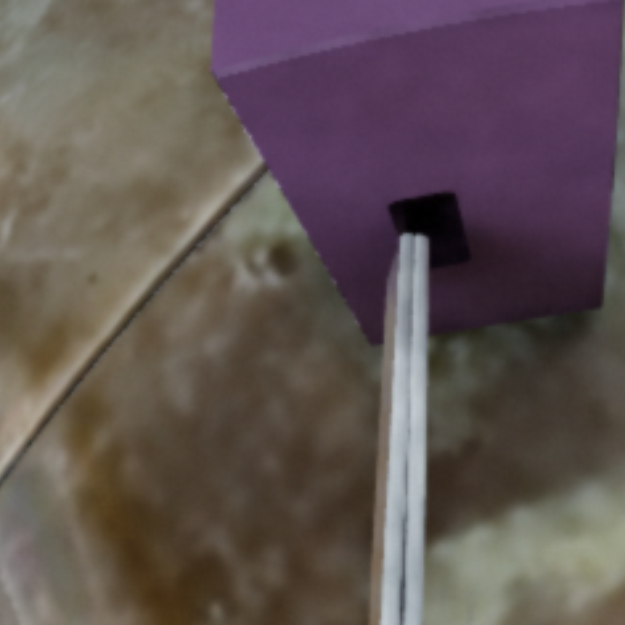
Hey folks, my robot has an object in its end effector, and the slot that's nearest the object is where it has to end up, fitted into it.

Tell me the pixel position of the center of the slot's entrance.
(431, 234)
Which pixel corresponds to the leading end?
(407, 258)
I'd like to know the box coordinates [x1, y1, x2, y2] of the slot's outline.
[385, 189, 471, 272]
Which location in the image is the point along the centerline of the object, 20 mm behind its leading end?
(402, 388)
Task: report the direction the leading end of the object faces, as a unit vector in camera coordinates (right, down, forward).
[0.03, -0.96, 0.26]
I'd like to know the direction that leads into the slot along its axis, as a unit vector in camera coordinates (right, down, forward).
[-0.11, -0.96, 0.27]
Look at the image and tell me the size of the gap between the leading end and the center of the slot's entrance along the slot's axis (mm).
3.7
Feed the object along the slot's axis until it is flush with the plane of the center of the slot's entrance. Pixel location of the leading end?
(404, 237)
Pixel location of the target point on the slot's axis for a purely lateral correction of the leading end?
(435, 255)
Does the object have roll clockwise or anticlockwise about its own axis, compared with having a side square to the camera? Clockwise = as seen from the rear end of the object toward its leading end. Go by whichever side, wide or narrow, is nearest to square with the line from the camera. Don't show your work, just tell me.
clockwise
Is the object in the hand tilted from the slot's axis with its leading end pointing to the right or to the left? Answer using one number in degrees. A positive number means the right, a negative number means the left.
8
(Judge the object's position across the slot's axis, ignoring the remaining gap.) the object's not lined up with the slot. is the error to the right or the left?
to the left
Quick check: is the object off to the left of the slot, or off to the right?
It's off to the left.
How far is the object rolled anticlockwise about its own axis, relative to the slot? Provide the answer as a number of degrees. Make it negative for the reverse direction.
-19
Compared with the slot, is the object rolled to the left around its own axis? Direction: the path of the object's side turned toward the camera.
no
